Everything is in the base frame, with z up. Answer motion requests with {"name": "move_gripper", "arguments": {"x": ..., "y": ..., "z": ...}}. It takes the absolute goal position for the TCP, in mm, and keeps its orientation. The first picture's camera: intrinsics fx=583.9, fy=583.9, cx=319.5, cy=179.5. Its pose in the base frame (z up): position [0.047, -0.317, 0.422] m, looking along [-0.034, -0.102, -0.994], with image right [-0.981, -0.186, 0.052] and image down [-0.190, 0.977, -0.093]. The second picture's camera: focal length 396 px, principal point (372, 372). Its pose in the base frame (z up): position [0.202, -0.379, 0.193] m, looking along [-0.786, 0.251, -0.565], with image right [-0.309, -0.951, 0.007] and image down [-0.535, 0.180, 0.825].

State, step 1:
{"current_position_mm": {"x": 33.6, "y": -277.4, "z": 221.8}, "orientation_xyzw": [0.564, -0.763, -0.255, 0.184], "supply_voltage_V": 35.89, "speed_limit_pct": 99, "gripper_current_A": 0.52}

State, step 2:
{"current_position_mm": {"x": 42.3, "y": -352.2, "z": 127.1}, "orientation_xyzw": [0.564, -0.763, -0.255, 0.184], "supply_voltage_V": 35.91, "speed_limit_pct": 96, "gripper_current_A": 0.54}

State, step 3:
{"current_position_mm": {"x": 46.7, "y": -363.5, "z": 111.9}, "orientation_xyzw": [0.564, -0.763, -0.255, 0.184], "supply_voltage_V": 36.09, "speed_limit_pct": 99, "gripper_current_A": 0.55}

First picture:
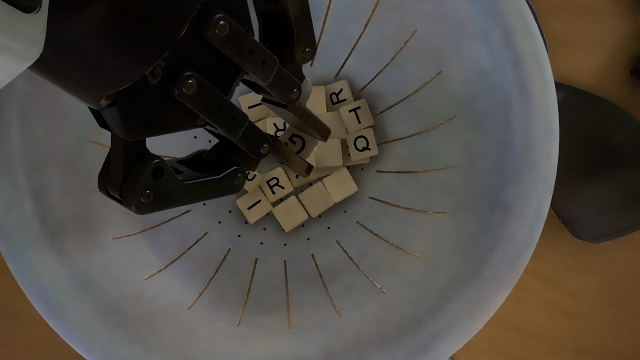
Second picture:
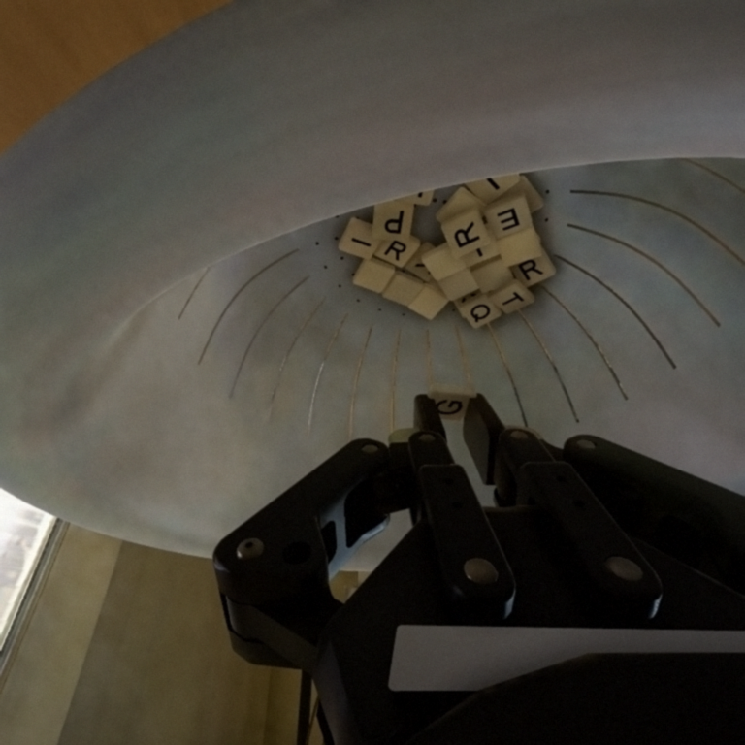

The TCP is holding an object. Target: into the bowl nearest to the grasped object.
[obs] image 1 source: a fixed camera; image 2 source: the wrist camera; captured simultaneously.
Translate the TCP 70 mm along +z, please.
{"name": "move_gripper", "arguments": {"x": 46.7, "y": -363.5, "z": 181.9}}

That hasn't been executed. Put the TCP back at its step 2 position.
{"name": "move_gripper", "arguments": {"x": 42.3, "y": -352.2, "z": 127.1}}

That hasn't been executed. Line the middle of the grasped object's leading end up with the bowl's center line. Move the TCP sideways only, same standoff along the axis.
{"name": "move_gripper", "arguments": {"x": 58.1, "y": -366.6, "z": 111.9}}
